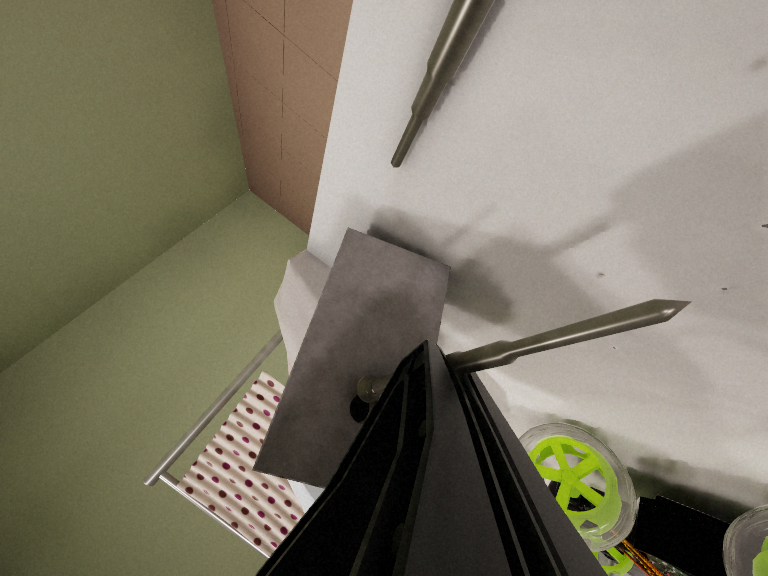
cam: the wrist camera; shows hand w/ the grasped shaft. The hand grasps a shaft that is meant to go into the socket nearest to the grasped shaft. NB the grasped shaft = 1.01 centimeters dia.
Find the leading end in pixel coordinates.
(368, 388)
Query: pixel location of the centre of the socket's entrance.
(363, 408)
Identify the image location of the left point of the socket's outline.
(349, 408)
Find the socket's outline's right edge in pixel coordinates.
(377, 408)
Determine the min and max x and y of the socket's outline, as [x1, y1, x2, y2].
[349, 393, 377, 424]
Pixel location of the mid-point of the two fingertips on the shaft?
(432, 370)
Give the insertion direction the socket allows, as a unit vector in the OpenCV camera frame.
[-0.26, 0.37, 0.89]
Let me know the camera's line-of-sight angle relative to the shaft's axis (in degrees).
23°
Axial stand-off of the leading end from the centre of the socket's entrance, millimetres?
Hard to tell when looking along the axis: about 0 to 13 mm. A side view would settle it.
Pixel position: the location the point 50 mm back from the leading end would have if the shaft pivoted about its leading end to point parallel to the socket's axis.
(411, 376)
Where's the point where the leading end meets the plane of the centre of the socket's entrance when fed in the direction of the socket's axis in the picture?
(365, 389)
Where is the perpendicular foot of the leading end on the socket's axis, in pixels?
(366, 408)
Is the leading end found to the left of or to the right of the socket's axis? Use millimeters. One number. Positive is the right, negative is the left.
0.4
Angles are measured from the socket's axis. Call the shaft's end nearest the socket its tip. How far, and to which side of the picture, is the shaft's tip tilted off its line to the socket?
10° to the left
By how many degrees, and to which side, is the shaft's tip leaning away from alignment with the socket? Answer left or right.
10 degrees, left
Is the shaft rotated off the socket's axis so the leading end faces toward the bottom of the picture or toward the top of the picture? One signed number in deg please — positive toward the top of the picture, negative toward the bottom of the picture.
-2
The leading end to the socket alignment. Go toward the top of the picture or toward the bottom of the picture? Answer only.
down
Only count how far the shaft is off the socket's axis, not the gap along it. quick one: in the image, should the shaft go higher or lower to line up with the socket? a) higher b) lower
b
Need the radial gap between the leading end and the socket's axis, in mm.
7.1 mm
